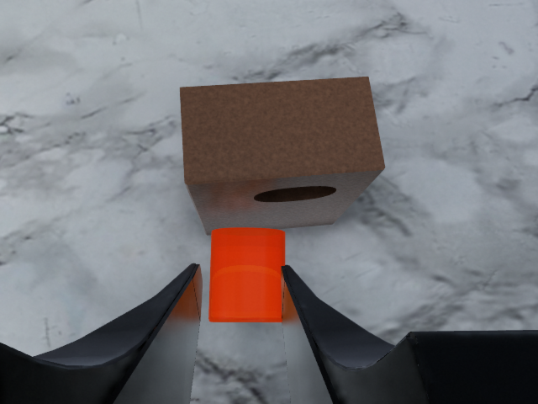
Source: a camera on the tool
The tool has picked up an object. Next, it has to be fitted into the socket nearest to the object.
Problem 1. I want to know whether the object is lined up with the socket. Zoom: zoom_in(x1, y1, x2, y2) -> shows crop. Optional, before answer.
zoom_in(130, 120, 410, 400)
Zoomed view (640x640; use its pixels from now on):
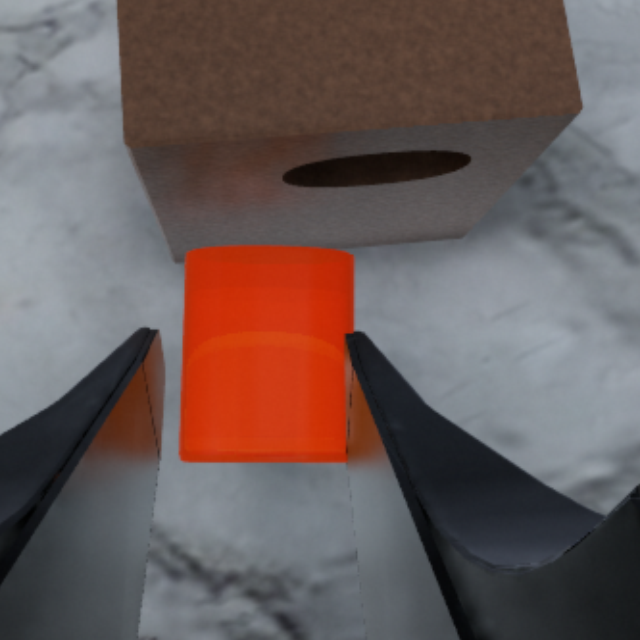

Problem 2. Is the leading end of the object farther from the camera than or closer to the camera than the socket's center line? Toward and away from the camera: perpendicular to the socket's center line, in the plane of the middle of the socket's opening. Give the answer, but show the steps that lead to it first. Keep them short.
Leading end at (270, 255), socket at (376, 169)
Gap along the axis ≈ 8.5 mm
Pushed straight in, it lands at (265, 202)
Its miss has a component of 20.3 px farther from the camera
Scale that way ≈ 1.74 px/mm
Offset = 20.3 / 1.74 = 11.7 mm
So: Farther

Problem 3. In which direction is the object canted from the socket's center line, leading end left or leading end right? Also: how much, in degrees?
Right, 6 degrees

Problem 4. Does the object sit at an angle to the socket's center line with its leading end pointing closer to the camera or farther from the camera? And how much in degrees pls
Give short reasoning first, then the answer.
If it were straight, the object would be seen about 78° from end-on
It's seen about 78° from end-on
Its tail end leans 78 - 78 = 0°
So: 0 degrees

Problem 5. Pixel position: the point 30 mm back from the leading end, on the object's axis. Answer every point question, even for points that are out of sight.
(266, 456)

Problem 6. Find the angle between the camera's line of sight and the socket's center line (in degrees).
74 degrees

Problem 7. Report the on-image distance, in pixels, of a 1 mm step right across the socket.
6.9

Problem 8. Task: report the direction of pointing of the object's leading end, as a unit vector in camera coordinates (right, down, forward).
[0.01, -0.96, 0.27]

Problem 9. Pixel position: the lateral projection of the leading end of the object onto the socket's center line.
(383, 226)
